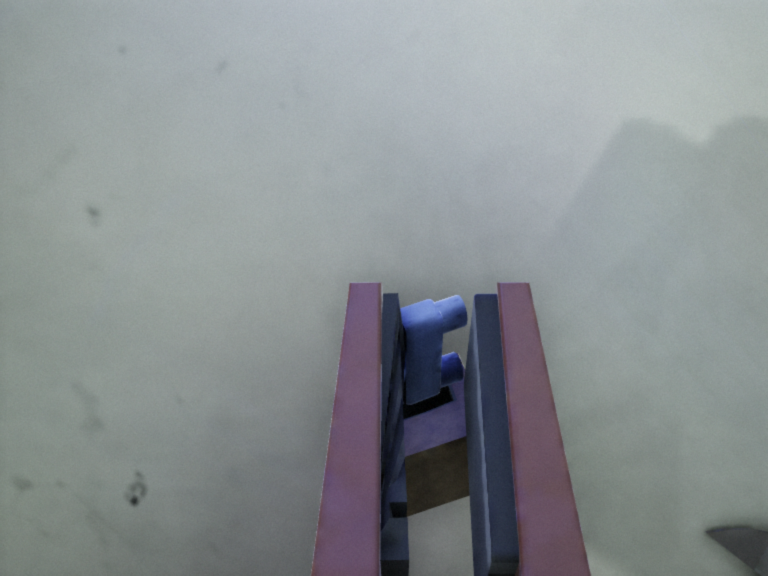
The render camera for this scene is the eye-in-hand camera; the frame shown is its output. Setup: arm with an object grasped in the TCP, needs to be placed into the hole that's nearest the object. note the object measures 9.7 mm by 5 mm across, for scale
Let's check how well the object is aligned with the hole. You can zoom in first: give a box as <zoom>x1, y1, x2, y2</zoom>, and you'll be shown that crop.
<zoom>260, 240, 570, 550</zoom>
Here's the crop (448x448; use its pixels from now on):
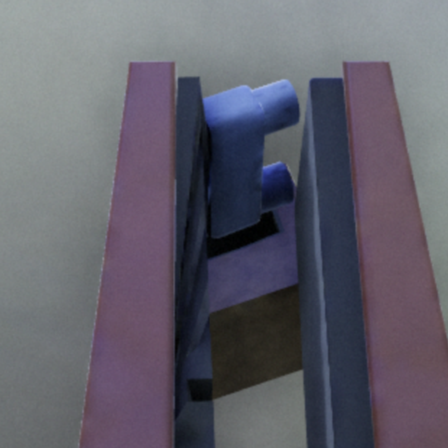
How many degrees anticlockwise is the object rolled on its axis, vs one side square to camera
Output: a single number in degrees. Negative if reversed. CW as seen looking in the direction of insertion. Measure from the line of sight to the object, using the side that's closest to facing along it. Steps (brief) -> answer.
Across its leading end, its midline runs from (203, 229) to (284, 199)
Square to the camera, that would run from (199, 212) to (289, 215)
So it's rolled about 27° anticlockwise
Answer: 27
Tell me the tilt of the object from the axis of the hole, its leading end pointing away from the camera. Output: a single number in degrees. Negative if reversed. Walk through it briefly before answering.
Leading end at (244, 214)
10 mm back along its center line: (245, 153)
If it were straight, that would be at (225, 150)
The difference has a component of 7.0 px nearer to the camera
At about 6.96 px/mm, that's 7.0 / 6.96 = 1.0 mm
Its rear end leans asin(1.0 / 10) = 6° that way, so its leading end points further from the camera
Answer: 6
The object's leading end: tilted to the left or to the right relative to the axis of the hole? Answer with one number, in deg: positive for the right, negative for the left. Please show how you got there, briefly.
Leading end at (244, 214)
10 mm back along its center line: (245, 153)
If it were straight, that would be at (225, 150)
The difference has a component of 18.6 px to the right
At about 9.82 px/mm, that's 18.6 / 9.82 = 1.9 mm
Its rear end leans asin(1.9 / 10) = 11° that way, so its leading end points to the left
Answer: -11
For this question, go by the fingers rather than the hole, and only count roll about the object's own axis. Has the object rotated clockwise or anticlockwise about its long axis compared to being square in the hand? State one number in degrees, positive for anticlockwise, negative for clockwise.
24
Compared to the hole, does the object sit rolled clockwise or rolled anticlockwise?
anticlockwise
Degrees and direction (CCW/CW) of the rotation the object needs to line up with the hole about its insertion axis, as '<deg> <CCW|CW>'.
10 CW
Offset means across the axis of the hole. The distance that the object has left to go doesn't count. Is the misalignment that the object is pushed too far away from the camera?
No
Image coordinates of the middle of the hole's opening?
(231, 230)
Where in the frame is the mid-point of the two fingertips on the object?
(254, 145)
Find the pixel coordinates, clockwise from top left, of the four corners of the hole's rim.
(182, 226), (267, 198), (281, 234), (193, 263)
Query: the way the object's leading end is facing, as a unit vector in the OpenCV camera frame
[0.02, 0.70, 0.71]
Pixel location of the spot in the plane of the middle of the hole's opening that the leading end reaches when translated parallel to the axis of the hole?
(260, 268)
